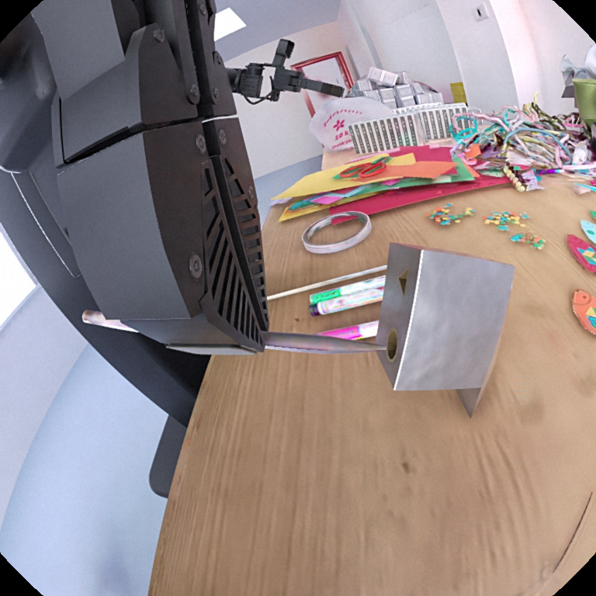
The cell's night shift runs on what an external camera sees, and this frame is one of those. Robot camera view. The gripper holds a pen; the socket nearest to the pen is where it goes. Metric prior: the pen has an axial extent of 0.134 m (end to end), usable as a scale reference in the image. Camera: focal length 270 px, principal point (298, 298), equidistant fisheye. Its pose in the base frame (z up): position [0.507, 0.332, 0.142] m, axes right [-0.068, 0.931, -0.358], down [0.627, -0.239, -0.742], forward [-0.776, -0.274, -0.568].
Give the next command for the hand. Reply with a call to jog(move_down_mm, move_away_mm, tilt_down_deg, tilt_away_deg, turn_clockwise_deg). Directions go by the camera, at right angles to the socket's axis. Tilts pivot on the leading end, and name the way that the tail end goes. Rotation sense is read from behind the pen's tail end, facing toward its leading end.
jog(-1.4, 4.5, 0, 0, 0)

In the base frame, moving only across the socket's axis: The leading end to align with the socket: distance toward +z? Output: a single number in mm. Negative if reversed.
-2.2

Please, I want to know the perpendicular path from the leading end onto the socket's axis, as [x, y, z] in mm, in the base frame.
[-4.1, -1.0, -2.2]

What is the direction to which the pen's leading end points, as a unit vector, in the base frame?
[0.00, 0.92, -0.40]

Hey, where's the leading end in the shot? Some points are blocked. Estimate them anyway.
(385, 348)

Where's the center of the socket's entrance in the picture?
(392, 344)

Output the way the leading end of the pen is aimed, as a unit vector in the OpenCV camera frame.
[1.00, 0.08, -0.03]

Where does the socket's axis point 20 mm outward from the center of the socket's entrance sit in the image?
(343, 342)

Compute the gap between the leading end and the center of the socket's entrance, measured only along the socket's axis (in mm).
4.1 mm

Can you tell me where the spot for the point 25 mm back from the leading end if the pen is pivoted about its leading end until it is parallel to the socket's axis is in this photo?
(320, 344)

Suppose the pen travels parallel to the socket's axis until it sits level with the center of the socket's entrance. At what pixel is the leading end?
(395, 348)

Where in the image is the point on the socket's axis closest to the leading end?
(382, 344)

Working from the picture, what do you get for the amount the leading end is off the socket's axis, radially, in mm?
4.7 mm
